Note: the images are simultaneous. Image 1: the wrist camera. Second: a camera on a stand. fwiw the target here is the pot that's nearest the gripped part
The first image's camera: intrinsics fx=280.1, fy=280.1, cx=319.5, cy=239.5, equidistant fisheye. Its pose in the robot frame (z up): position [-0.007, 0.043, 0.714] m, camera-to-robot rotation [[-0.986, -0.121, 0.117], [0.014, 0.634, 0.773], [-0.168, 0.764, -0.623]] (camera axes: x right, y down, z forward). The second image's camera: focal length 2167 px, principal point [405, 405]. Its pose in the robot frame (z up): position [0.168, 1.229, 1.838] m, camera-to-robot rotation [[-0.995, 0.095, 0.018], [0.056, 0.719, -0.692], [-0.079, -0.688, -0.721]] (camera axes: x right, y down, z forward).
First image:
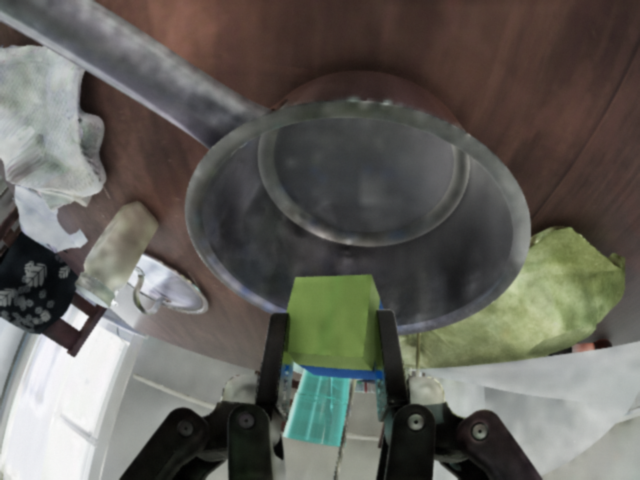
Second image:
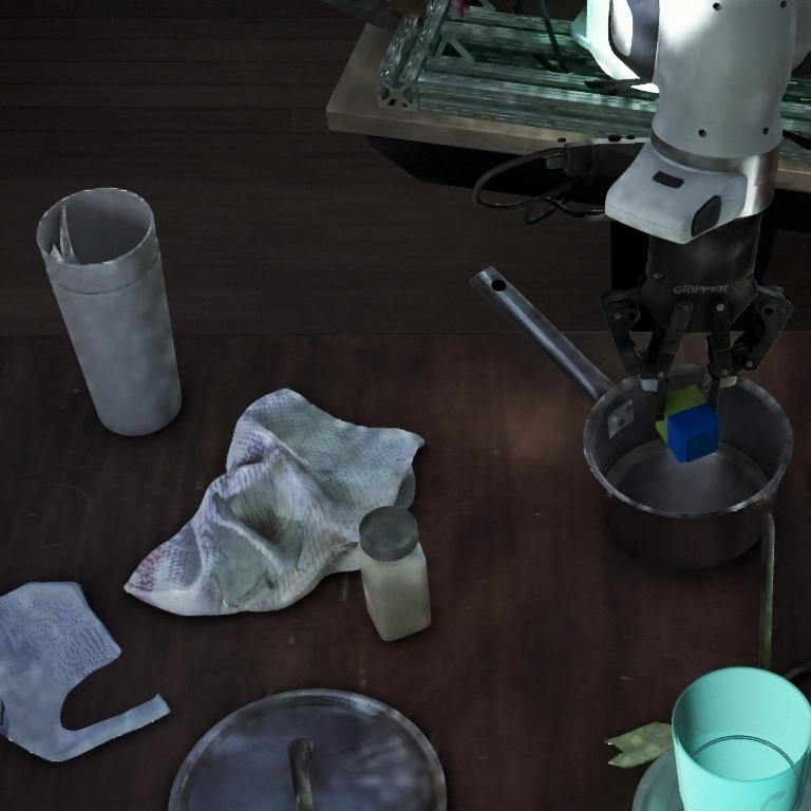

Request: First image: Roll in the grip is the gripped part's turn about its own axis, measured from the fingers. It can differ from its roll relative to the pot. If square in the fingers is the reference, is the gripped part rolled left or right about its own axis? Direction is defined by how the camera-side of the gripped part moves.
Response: left

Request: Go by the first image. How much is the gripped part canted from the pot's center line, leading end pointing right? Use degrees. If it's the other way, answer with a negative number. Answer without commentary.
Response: 0.5

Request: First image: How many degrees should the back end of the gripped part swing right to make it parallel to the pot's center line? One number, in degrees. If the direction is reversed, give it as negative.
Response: 0.5

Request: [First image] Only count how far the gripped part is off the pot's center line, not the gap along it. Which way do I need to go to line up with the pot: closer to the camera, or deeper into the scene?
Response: Closer to the camera.

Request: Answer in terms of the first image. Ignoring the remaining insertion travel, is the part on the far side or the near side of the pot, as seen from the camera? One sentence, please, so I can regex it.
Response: It is on the far side.

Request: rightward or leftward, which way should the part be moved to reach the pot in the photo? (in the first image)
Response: rightward

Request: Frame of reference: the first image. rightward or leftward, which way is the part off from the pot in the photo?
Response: leftward
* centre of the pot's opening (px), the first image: [351, 274]
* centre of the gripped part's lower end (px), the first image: [345, 299]
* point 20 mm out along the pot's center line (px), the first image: [346, 315]
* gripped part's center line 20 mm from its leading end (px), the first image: [338, 341]
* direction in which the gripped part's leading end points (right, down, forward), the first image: [0.18, -0.77, 0.61]
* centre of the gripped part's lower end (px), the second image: [687, 439]
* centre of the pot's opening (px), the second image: [687, 438]
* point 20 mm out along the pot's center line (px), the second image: [687, 420]
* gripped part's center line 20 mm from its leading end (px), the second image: [687, 420]
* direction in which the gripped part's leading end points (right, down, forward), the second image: [0.09, 0.67, 0.73]
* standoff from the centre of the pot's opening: 8.8 mm
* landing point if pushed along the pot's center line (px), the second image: [687, 447]
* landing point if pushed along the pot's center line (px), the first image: [347, 283]
